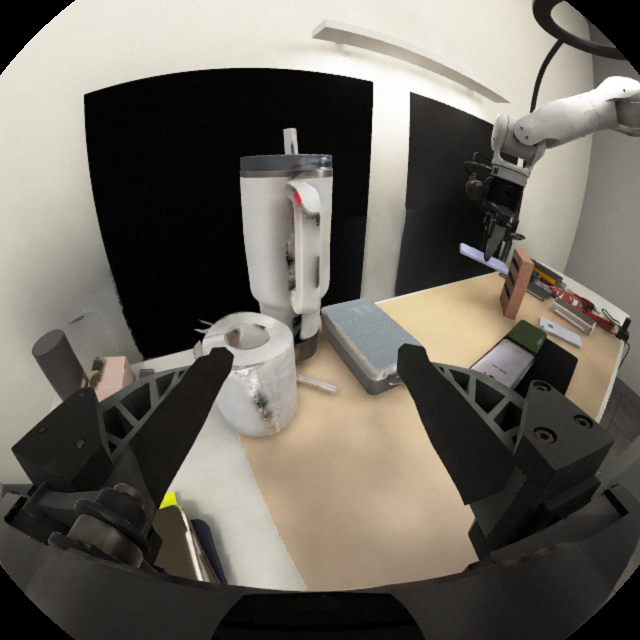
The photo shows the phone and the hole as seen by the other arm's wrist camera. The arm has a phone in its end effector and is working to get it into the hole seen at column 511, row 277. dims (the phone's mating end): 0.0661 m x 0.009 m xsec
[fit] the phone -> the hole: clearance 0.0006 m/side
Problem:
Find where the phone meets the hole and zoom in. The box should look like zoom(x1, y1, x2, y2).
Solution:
zoom(440, 220, 540, 320)
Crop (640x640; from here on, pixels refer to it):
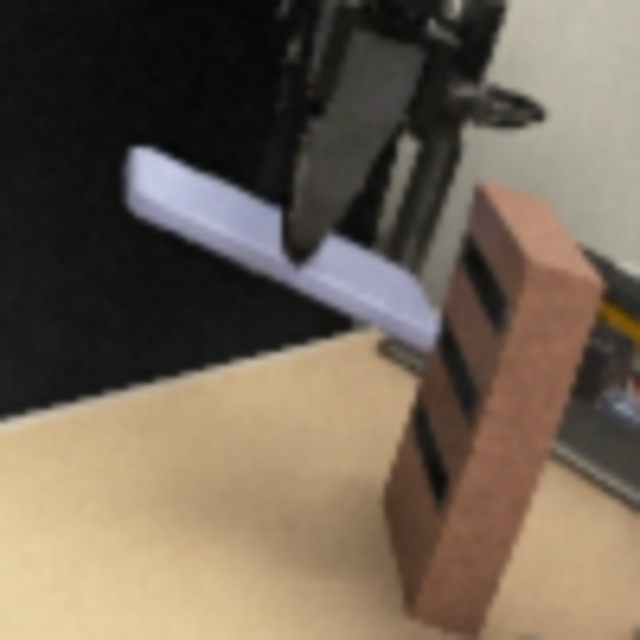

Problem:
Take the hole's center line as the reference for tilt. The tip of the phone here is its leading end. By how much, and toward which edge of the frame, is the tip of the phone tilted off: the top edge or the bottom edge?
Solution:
9° toward the bottom edge

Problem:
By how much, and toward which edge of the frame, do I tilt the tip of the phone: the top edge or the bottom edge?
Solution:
9° toward the top edge

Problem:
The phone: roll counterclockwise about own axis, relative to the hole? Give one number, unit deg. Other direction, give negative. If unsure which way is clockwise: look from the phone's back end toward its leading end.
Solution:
1

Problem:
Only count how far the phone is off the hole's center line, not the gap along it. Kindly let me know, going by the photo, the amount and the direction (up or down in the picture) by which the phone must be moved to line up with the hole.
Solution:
Down, 14 mm
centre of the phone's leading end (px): [425, 315]
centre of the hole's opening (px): [456, 367]
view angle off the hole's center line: 76°
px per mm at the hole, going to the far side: 0.7
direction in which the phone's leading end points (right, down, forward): [0.88, 0.40, -0.27]
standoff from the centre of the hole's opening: 15 mm
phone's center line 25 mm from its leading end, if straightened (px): [358, 295]
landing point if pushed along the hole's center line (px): [464, 326]
